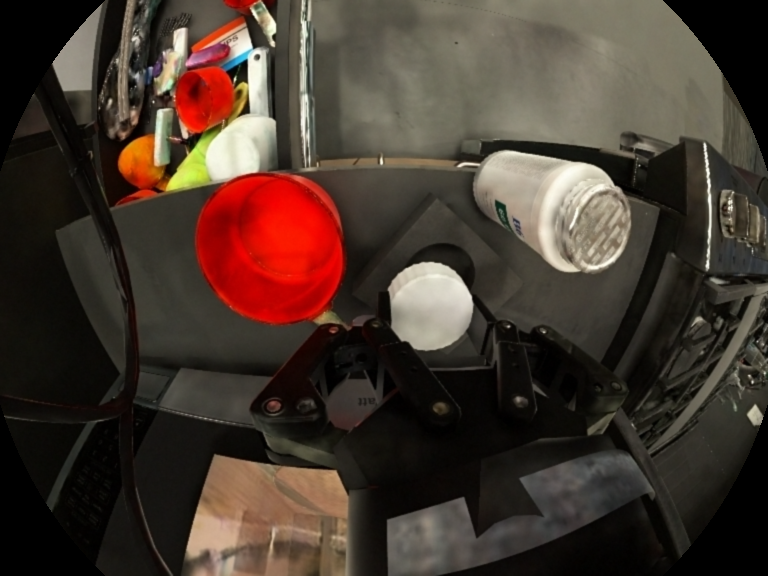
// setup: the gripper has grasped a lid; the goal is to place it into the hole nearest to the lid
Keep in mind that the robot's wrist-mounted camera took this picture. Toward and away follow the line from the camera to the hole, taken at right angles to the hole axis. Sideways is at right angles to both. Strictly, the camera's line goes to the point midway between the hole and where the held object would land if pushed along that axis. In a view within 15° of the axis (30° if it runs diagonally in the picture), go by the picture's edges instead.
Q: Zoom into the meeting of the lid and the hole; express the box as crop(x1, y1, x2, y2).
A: crop(310, 180, 530, 400)
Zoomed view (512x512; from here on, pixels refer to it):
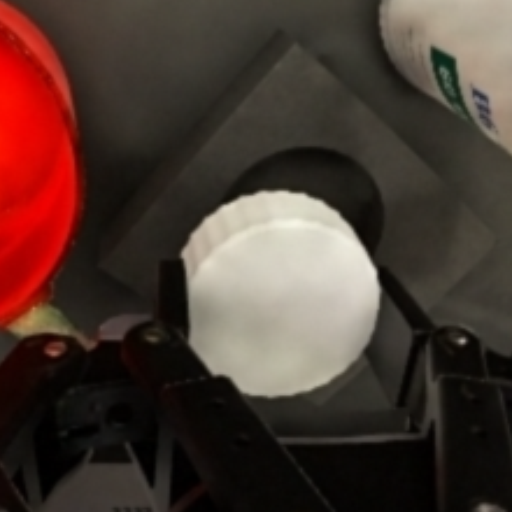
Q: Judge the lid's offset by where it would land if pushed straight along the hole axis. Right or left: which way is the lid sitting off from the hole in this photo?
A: left
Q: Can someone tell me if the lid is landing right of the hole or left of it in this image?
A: It's landing left of it.
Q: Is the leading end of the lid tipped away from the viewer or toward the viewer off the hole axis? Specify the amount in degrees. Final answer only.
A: 5° away
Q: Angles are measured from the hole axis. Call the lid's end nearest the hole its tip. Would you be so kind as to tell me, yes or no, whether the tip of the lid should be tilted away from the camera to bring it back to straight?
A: No
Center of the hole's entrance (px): (301, 229)
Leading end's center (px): (271, 281)
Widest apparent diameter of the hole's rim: 174 px
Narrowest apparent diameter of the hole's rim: 150 px
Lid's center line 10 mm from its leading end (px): (277, 298)
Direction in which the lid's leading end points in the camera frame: [-0.03, -0.41, 0.91]
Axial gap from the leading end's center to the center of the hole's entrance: 22 mm
